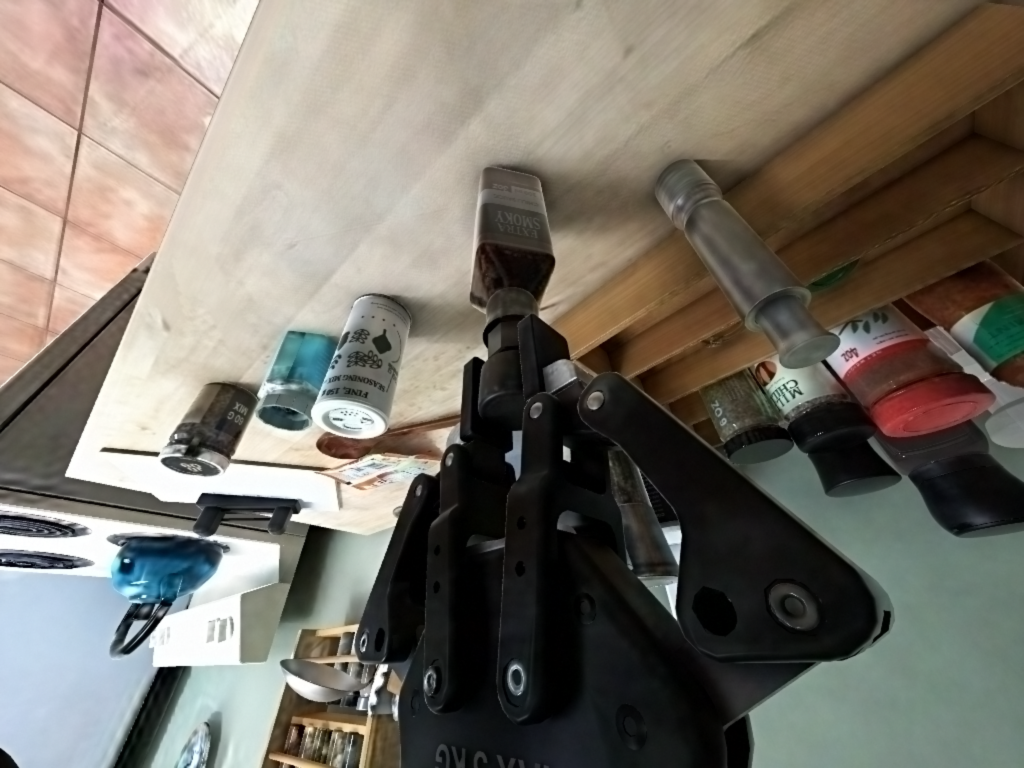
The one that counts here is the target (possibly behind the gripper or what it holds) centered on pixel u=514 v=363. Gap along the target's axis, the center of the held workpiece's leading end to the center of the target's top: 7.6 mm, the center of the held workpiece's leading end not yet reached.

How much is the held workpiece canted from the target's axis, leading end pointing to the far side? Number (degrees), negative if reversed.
0
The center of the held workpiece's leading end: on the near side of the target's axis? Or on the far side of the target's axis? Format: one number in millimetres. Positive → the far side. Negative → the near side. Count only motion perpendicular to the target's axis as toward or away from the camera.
-2.5
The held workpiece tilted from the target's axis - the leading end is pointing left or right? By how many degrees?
right, 1°
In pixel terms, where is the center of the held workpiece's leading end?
(515,373)
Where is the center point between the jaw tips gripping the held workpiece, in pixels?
(512,351)
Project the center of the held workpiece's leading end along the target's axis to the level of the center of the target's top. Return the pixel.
(514,359)
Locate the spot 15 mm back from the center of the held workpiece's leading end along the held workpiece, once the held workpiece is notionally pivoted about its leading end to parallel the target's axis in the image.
(516,405)
